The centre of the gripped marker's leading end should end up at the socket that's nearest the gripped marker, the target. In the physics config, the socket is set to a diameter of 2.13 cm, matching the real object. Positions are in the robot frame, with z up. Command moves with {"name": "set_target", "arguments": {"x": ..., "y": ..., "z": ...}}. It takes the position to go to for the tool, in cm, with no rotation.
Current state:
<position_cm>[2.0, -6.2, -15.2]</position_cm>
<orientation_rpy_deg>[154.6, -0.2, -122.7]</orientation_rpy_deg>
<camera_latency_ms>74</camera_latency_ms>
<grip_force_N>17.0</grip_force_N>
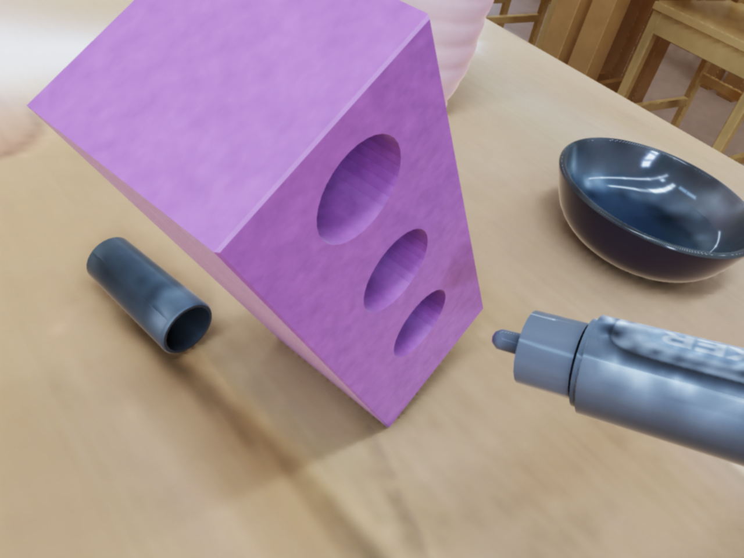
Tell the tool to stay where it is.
{"name": "set_target", "arguments": {"x": 2.0, "y": -6.2, "z": -15.2}}
